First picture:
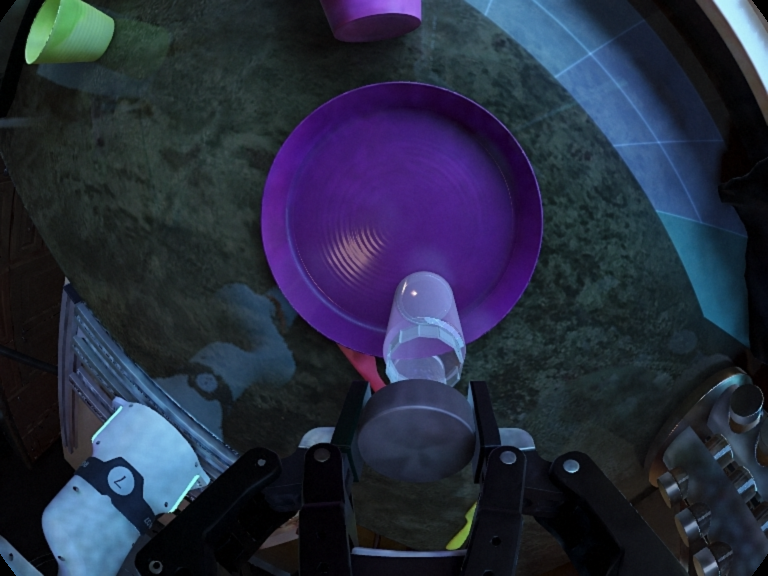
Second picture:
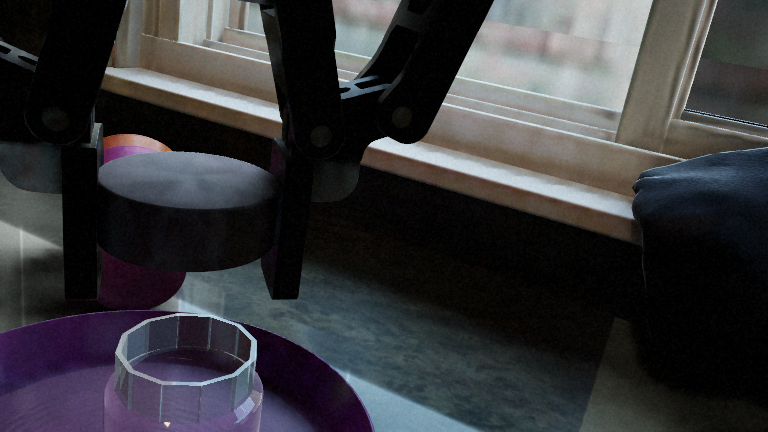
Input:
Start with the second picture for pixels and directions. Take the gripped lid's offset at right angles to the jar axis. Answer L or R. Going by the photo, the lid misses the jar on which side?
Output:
L
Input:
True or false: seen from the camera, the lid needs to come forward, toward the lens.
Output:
False
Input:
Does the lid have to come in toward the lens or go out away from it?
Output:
out
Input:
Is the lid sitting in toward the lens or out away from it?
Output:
in
